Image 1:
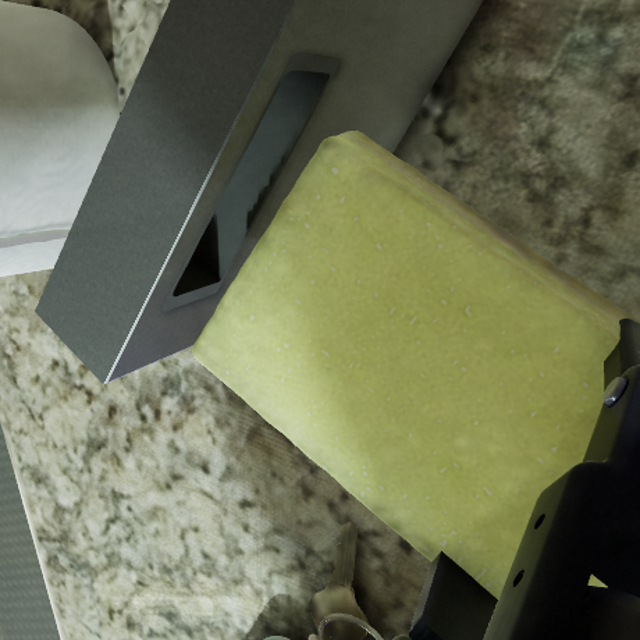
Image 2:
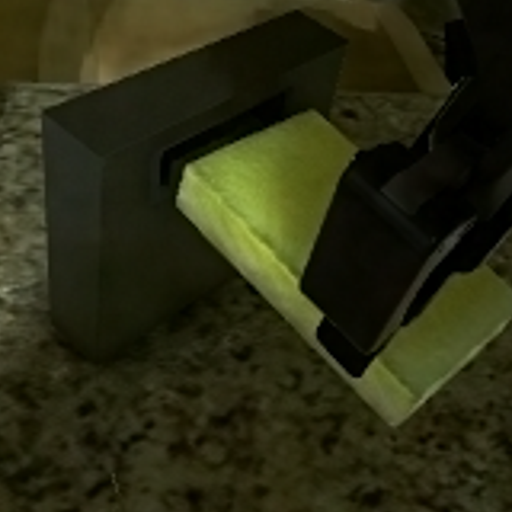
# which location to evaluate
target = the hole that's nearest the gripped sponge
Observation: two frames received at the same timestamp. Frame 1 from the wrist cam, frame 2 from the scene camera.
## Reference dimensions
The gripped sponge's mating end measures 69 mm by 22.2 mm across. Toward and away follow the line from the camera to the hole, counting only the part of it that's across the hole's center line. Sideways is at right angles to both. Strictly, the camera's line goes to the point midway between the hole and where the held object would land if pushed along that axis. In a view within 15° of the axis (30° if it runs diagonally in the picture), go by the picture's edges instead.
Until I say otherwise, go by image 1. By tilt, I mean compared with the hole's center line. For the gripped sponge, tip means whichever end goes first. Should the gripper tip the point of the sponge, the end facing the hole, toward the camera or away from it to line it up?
Away from it

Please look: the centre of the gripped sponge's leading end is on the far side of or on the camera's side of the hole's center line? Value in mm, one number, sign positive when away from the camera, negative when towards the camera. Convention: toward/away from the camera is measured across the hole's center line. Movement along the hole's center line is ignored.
-4.5

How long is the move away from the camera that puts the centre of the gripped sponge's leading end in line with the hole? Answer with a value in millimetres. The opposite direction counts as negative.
+4.5

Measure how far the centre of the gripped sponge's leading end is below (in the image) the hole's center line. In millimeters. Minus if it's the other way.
+8.3

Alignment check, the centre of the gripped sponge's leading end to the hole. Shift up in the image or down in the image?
Up

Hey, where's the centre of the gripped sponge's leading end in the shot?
(266, 241)

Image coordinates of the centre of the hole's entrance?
(250, 187)

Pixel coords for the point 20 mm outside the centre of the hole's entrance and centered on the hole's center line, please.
(306, 230)

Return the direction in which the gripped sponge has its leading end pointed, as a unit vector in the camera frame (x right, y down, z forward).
[-0.77, -0.57, 0.30]

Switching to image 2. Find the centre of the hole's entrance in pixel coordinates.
(225, 142)

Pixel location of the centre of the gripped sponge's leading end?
(244, 151)

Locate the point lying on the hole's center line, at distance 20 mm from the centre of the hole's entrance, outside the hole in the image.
(261, 167)

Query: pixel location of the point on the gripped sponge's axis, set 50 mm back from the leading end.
(334, 237)

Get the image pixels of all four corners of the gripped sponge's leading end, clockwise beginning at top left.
(182, 163), (311, 104), (296, 141), (171, 203)

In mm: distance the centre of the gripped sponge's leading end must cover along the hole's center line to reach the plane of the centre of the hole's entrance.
14.9 mm

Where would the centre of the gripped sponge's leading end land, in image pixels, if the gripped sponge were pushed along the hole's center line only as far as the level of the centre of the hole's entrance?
(217, 132)

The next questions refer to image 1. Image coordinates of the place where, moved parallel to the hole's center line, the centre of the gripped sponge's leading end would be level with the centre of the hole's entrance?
(225, 207)

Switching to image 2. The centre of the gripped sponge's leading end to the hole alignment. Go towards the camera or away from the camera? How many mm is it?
Away, 9.4 mm
